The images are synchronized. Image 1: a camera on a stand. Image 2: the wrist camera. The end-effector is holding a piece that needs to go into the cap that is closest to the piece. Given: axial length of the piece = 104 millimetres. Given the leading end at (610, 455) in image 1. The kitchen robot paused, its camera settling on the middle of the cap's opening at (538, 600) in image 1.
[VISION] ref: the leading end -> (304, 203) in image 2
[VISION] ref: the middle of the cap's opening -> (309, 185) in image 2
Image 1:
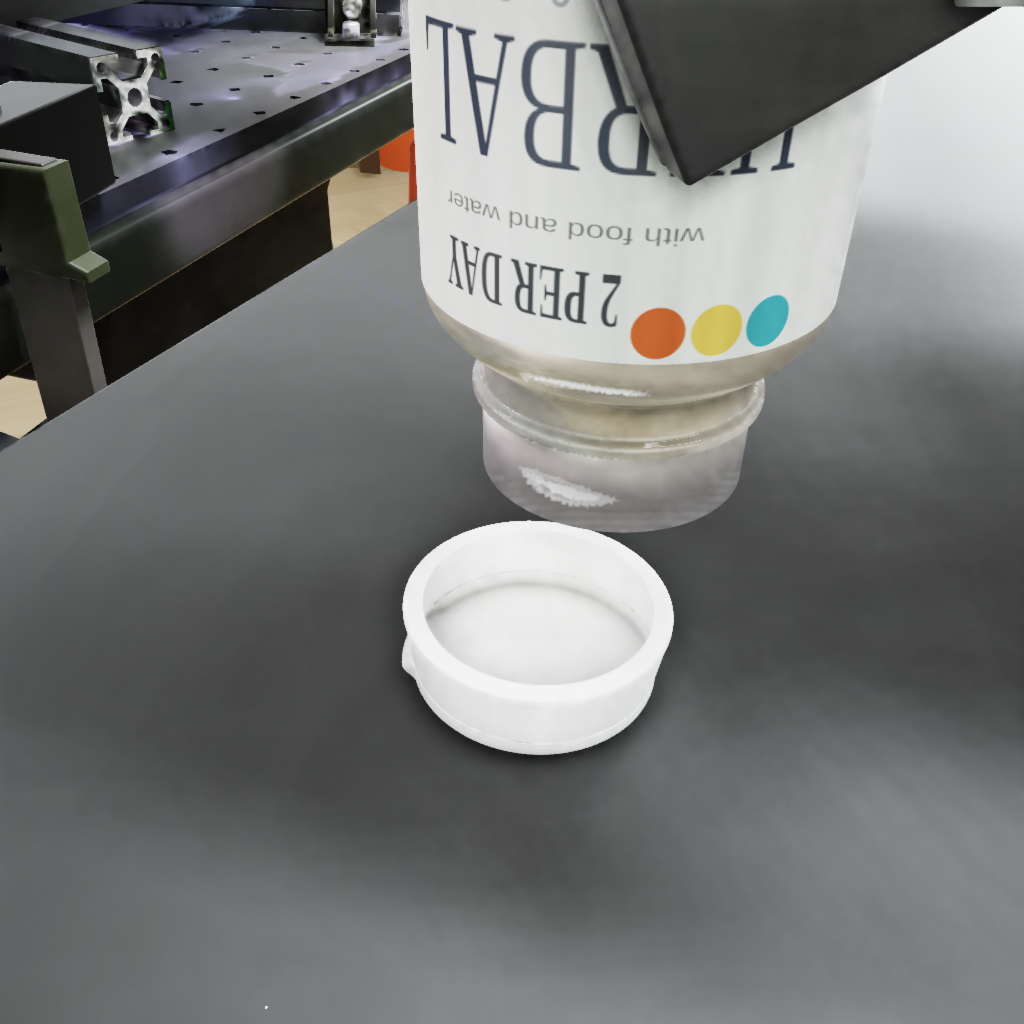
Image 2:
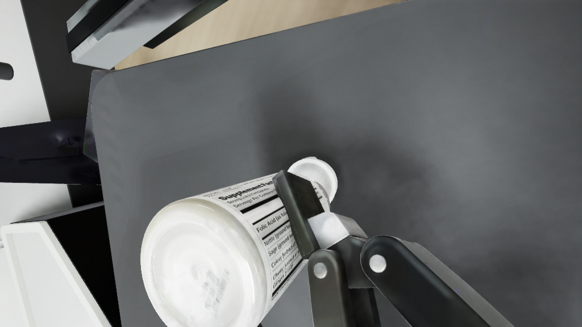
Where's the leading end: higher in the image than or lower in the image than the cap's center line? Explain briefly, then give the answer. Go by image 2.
Leading end at (304, 203), cap at (309, 185)
Gap along the axis ≈ 25.7 mm
Pushed straight in, it lands at (315, 194)
Its miss has a component of 8.9 px down in the image
Scale that way ≈ 1.28 px/mm
Offset = 8.9 / 1.28 = 7.0 mm
Final answer: Lower

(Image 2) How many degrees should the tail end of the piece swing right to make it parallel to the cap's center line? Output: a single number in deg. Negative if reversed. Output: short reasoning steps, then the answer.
Leading end at (304, 203)
50 mm back along its center line: (270, 226)
If it were straight, that would be at (271, 229)
The difference has a component of 1.3 px left
At about 1.82 px/mm, that's 1.3 / 1.82 = 0.7 mm
Its tail end leans asin(0.7 / 50) = 1° that way, so its leading end points right
Final answer: 1

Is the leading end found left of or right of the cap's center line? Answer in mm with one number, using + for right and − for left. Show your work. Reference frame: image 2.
Leading end at (304, 203), cap at (309, 185)
Gap along the axis ≈ 25.7 mm
Pushed straight in, it lands at (315, 194)
Its miss has a component of 6.6 px right
Scale that way ≈ 1.26 px/mm
Offset = 6.6 / 1.26 = 5.2 mm
Final answer: 5.2

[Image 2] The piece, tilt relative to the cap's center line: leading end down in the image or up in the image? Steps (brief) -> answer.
Leading end at (304, 203)
50 mm back along its center line: (270, 226)
If it were straight, that would be at (271, 229)
The difference has a component of 2.6 px up in the image
At about 1.92 px/mm, that's 2.6 / 1.92 = 1.4 mm
Its tail end leans asin(1.4 / 50) = 2° that way, so its leading end points down in the image
Final answer: Down
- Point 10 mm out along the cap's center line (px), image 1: (542, 549)
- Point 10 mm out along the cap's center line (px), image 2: (304, 188)
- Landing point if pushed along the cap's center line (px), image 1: (593, 596)
